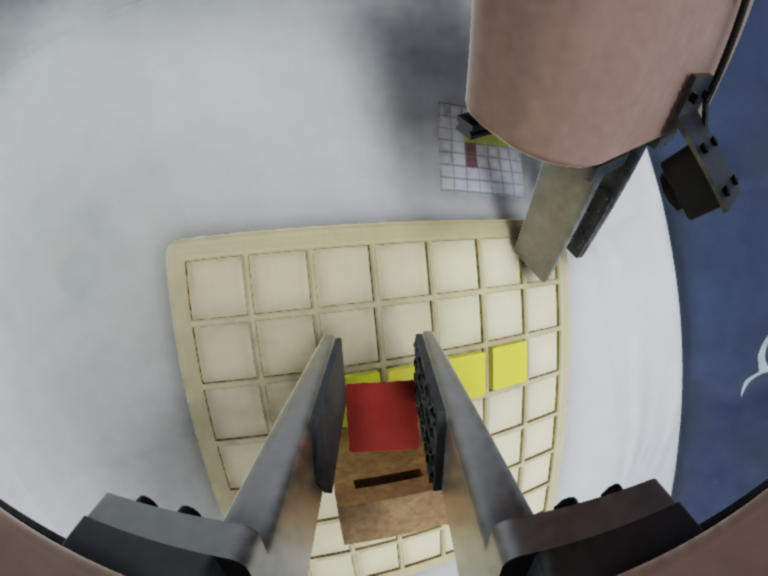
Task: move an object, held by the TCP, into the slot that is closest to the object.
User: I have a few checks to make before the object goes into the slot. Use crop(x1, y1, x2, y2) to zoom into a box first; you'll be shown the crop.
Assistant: crop(310, 350, 480, 520)
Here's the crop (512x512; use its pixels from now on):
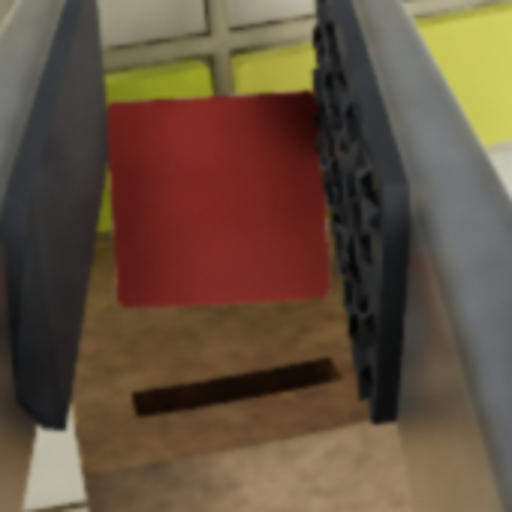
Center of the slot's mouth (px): [236, 387]
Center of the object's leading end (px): [224, 301]
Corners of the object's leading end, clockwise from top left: [123, 301], [329, 290], [331, 298], [117, 309]
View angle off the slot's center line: 56 degrees
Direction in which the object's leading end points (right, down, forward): [0.06, 0.96, -0.26]
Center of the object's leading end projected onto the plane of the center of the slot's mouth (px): [233, 387]
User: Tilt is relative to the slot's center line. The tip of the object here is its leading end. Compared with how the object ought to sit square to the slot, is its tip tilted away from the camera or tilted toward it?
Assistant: Toward it
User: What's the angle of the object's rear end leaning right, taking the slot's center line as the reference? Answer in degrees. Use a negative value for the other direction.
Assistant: 1
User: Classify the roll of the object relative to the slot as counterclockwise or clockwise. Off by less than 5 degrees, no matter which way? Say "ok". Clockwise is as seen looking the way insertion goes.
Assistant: Clockwise
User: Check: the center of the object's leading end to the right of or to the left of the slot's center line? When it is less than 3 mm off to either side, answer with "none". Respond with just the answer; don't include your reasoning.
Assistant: none
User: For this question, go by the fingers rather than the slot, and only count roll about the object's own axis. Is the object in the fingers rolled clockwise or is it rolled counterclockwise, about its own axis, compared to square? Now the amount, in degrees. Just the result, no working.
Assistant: Clockwise, 2 degrees
